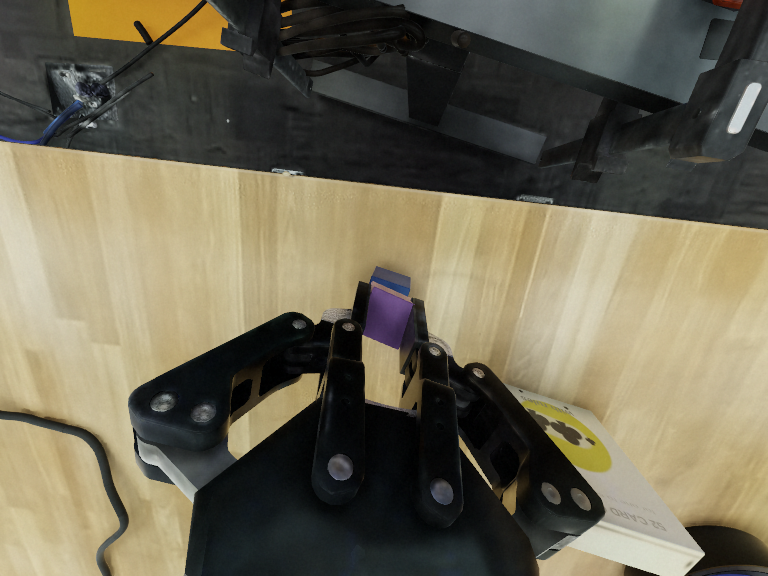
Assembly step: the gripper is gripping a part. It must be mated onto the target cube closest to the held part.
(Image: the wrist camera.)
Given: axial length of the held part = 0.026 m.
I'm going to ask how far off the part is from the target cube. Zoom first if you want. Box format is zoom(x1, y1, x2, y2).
zoom(320, 260, 430, 370)
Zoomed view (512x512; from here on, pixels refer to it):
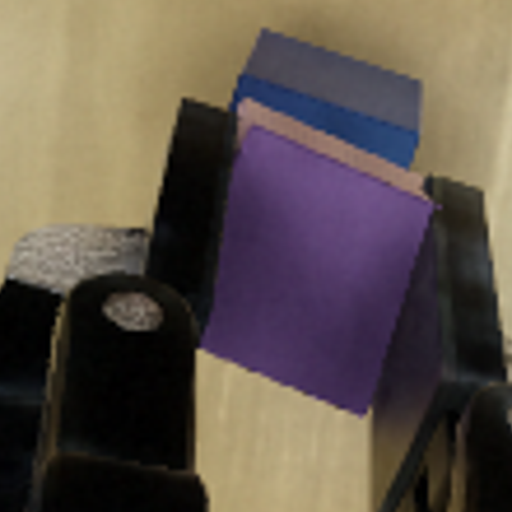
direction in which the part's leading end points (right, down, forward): [-0.07, -0.13, 0.99]
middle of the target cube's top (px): (301, 189)
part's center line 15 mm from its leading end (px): (302, 253)
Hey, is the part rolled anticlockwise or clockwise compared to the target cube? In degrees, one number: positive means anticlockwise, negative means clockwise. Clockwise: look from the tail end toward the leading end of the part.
-7
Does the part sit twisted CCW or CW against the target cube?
It sits twisted 7° CW.
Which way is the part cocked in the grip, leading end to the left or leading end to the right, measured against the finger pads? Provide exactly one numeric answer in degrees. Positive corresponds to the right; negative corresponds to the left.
0
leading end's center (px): (292, 227)
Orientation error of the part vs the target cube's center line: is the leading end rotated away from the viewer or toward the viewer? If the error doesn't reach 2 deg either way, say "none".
away
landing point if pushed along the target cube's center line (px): (301, 195)
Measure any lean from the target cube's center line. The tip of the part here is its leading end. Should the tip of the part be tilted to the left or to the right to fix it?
The tip should be tilted to the right.
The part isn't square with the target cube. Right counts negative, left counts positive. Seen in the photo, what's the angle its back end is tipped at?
-7°
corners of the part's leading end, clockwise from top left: (243, 96), (425, 177), (341, 355), (160, 278)
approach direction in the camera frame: [0.09, -0.31, 0.95]
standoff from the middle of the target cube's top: 11.6 mm
